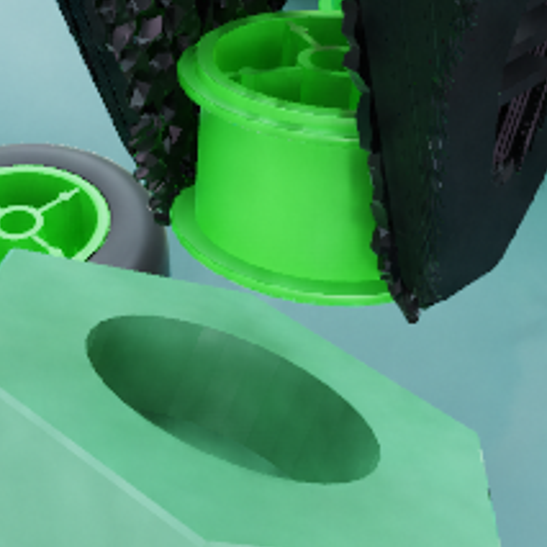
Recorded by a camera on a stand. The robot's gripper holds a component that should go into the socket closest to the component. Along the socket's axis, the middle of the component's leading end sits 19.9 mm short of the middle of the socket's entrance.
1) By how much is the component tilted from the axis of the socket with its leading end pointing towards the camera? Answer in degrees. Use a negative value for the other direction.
-13
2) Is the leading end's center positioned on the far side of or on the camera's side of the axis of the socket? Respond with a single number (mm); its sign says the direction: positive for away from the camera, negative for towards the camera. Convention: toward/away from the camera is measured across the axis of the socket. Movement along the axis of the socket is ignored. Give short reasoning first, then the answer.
Leading end at (321, 237), socket at (232, 393)
Gap along the axis ≈ 19.9 mm
Pushed straight in, it lands at (258, 388)
Its miss has a component of 14.4 px away from the camera
Scale that way ≈ 3.23 px/mm
Offset = 14.4 / 3.23 = 4.5 mm
Final answer: 4.5
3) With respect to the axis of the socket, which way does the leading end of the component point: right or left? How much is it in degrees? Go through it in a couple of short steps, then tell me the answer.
Leading end at (321, 237)
20 mm back along its center line: (337, 74)
If it were straight, that would be at (389, 76)
The difference has a component of 49.0 px left
At about 9.27 px/mm, that's 49.0 / 9.27 = 5.3 mm
Its back end leans asin(5.3 / 20) = 15° that way, so its leading end points right
Final answer: right, 15°
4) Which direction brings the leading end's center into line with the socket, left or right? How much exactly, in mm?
left, 2.4 mm
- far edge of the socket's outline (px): (254, 343)
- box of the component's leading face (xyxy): [171, 171, 475, 315]
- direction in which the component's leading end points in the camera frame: [-0.02, 0.91, 0.41]
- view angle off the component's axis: 62°
